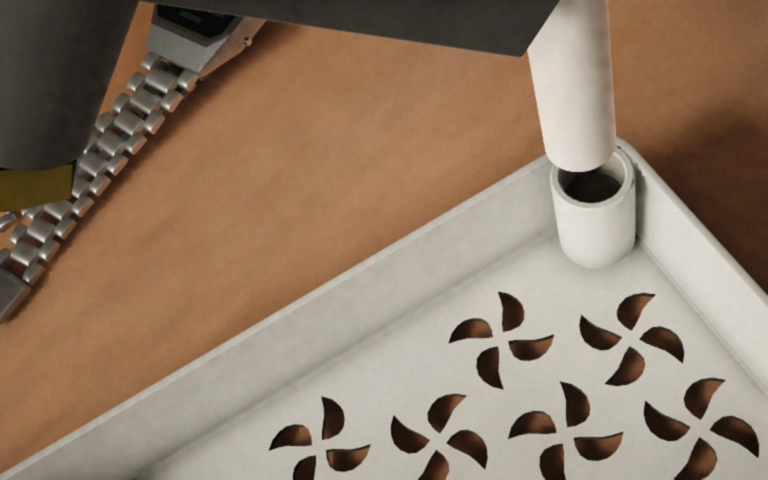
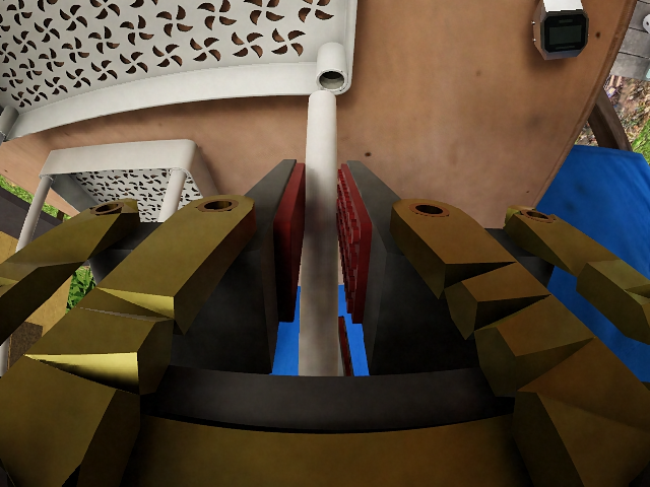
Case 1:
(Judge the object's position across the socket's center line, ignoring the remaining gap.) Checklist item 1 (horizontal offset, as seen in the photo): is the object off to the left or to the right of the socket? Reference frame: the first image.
Left

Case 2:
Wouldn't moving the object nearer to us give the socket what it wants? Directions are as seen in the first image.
No

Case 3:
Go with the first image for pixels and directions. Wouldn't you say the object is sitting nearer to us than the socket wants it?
Yes

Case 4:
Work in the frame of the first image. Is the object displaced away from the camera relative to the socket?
No
